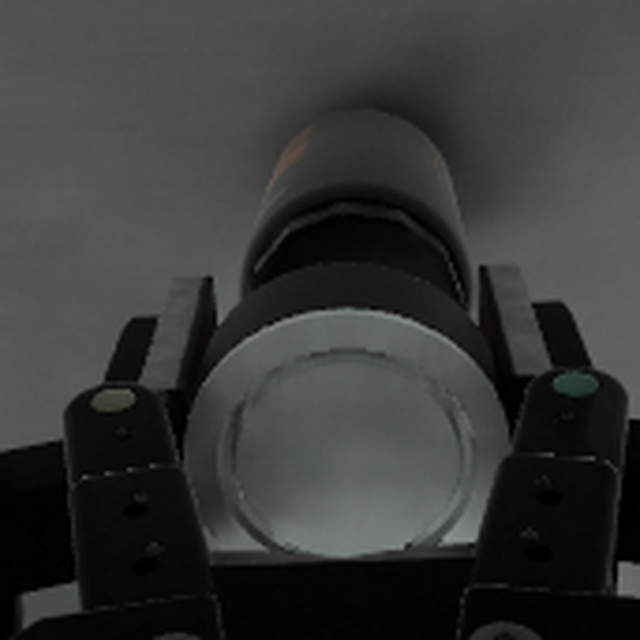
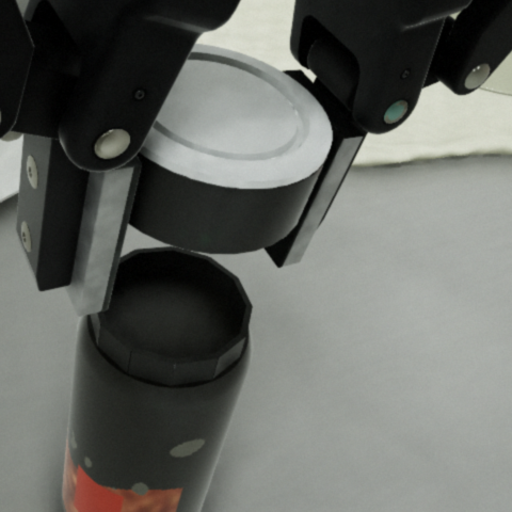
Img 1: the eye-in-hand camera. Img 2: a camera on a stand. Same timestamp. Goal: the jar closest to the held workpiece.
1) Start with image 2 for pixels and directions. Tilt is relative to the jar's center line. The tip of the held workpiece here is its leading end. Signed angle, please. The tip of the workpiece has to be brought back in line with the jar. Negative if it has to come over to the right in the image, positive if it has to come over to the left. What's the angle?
-4°

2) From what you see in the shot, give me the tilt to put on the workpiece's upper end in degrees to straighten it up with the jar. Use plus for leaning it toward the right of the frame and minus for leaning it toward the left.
-4°

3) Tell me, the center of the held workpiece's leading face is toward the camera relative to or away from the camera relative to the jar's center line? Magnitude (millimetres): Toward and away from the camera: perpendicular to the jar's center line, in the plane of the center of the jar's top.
0.4 mm toward

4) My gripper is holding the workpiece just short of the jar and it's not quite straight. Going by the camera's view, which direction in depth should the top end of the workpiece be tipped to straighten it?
Away from the camera

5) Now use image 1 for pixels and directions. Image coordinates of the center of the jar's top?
(355, 318)

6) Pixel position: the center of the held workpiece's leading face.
(348, 401)

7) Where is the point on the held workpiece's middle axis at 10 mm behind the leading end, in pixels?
(347, 437)

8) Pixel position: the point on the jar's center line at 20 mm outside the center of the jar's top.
(353, 362)

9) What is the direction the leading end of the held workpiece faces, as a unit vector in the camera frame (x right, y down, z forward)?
[0.01, -0.41, 0.91]

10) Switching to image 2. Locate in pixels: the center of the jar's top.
(173, 299)

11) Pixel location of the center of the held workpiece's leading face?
(198, 175)

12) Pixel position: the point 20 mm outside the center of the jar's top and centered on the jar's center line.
(188, 230)

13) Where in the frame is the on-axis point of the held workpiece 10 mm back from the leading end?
(211, 133)

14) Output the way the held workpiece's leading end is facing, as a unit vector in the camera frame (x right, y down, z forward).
[-0.23, 0.73, 0.64]

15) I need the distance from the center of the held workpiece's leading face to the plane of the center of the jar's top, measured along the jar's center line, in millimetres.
34.0

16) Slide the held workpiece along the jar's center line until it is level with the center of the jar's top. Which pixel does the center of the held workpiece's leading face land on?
(172, 300)

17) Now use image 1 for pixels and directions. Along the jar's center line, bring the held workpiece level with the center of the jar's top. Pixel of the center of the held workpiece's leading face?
(352, 319)

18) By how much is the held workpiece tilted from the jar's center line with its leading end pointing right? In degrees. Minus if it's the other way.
-1
